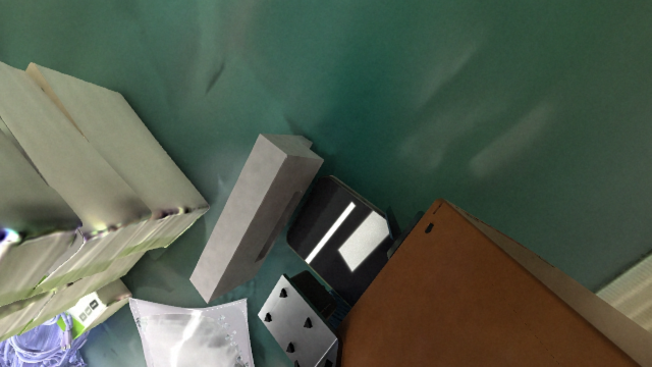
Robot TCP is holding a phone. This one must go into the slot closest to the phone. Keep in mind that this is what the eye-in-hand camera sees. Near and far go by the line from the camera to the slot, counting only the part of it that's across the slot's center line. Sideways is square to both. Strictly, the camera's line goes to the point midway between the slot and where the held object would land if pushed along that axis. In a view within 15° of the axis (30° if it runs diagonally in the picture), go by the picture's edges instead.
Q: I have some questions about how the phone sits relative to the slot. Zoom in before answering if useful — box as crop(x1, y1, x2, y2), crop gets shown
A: crop(220, 130, 440, 350)
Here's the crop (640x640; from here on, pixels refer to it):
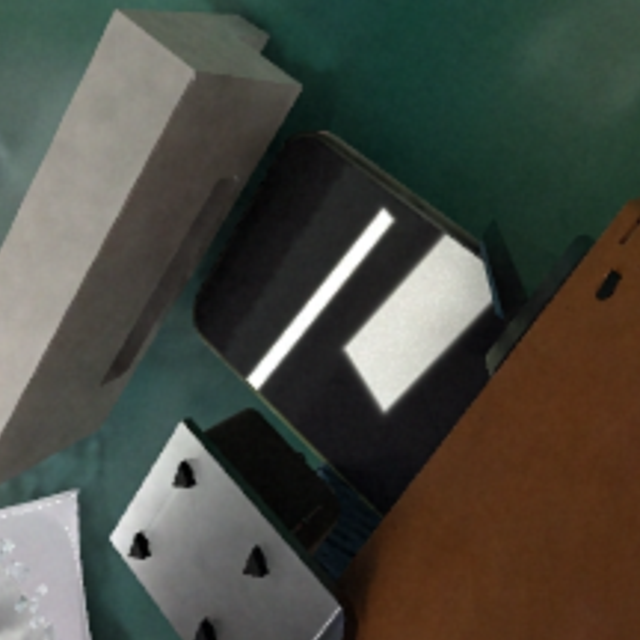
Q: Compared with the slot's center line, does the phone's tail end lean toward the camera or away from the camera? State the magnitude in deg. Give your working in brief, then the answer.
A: If it were straight, the phone would be seen about 69° from end-on
It's seen about 66° from end-on
Its tail end leans 69 - 66 = 3° toward the camera, so its leading end points away from the camera
Answer: toward, 3°
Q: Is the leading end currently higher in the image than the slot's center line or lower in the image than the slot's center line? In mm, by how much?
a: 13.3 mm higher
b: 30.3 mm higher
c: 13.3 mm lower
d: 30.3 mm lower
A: b
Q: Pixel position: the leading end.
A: [244, 221]
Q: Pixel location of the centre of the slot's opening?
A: [167, 284]
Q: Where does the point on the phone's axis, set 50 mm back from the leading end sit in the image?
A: [363, 324]
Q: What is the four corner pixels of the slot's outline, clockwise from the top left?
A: [218, 178], [241, 176], [125, 374], [98, 387]
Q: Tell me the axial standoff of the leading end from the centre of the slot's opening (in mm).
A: 2.9 mm
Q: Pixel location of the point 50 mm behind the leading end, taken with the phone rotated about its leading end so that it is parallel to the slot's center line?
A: [364, 325]
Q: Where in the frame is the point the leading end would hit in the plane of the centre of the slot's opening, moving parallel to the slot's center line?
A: [238, 216]
